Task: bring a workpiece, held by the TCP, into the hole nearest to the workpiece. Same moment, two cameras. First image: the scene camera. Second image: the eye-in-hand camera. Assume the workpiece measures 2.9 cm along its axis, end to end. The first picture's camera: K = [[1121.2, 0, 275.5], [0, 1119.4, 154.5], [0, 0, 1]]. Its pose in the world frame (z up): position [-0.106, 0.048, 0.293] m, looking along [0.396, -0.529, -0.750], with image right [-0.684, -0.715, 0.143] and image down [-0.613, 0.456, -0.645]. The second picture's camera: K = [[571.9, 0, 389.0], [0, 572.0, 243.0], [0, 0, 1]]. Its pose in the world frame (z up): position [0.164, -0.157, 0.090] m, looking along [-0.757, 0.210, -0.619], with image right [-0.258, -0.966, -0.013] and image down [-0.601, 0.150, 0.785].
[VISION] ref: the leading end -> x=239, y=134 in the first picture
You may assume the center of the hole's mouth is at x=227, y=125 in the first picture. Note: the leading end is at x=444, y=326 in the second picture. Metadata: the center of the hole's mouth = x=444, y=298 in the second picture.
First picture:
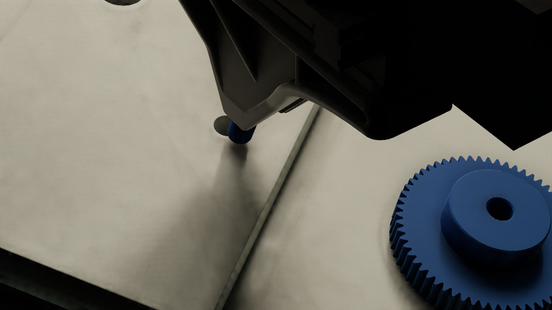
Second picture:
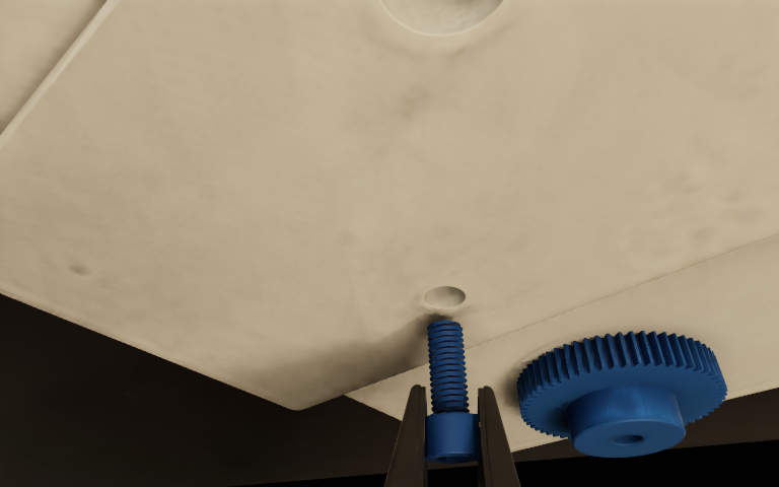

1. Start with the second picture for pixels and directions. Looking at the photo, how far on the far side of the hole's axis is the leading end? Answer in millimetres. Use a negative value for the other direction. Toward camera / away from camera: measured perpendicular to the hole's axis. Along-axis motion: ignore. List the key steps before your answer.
The second picture: leading end at x=444, y=326, hole at x=444, y=298
The first picture: leading end at x=239, y=134, hole at x=227, y=125
Let g be the gap along the axis, d the offset away from the second picture's camera, and s the offset to the right in the second picture
s ≈ -0.4 mm
In the second picture it looks 6.5 mm out along the axis: 0.84 g + 0.54 d = 6.5
In the first picture it looks -2.1 mm out along the axis: 0.67 g - 0.56 d + 0.48 s = -2.1
Solving: g = 3.1 mm, d = 7.2 mm
Final answer: 7.2

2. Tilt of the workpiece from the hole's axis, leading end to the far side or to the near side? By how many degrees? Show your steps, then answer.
If it were straight, the workpiece would be seen about 60° from end-on
It's seen about 70° from end-on
Its tail end leans 70 - 60 = 10° to the far side, so its leading end points to the near side
Final answer: 10° to the near side

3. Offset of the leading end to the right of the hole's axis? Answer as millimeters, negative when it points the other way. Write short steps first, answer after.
Leading end at x=444, y=326, hole at x=444, y=298
Gap along the axis ≈ 3.2 mm
Pushed straight in, it lands at x=444, y=314
Its miss has a component of 1.7 px left
Scale that way ≈ 4.42 px/mm
Offset = 1.7 / 4.42 = 0.4 mm
Final answer: -0.4
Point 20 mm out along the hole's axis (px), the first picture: x=234, y=83
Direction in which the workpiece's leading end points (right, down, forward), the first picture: [-0.25, 0.53, 0.81]
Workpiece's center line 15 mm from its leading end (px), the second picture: x=449, y=392
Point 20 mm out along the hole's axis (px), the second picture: x=449, y=382
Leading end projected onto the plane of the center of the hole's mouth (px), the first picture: x=238, y=140
